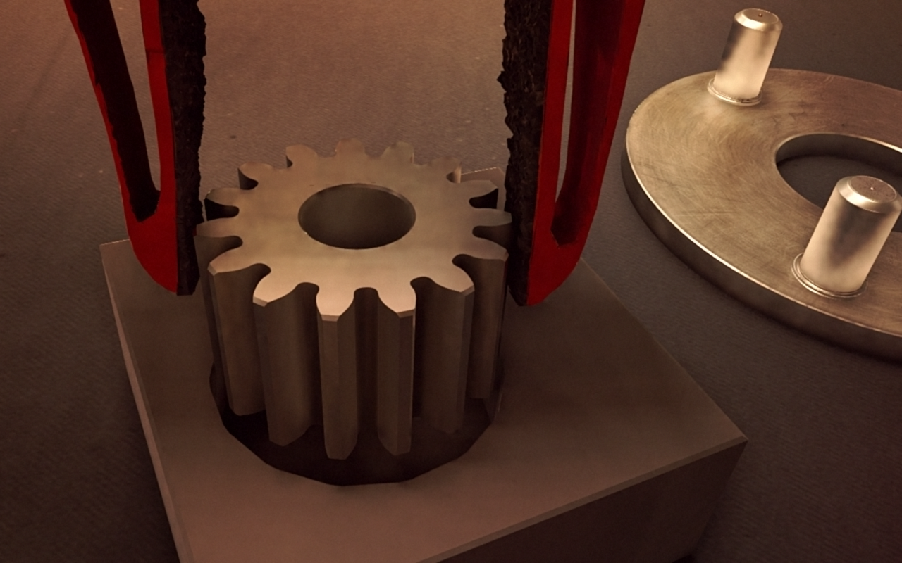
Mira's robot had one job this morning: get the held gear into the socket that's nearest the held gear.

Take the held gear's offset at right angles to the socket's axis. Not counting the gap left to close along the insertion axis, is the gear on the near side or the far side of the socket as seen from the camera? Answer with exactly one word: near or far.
near
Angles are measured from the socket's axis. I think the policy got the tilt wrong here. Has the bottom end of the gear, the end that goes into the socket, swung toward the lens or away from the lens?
toward
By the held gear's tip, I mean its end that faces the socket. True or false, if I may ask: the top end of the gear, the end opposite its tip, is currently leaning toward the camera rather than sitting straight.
False
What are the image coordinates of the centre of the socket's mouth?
[360, 364]
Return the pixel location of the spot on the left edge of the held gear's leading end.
[217, 352]
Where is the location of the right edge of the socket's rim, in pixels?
[504, 368]
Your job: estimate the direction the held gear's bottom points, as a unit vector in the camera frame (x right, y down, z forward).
[-0.05, 0.78, 0.62]
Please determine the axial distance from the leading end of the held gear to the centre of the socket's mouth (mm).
5.2 mm
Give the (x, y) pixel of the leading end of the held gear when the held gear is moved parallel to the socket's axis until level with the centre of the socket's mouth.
[359, 375]
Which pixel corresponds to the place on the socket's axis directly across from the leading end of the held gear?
[361, 341]
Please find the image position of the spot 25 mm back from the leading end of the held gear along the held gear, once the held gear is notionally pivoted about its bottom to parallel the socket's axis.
[364, 219]
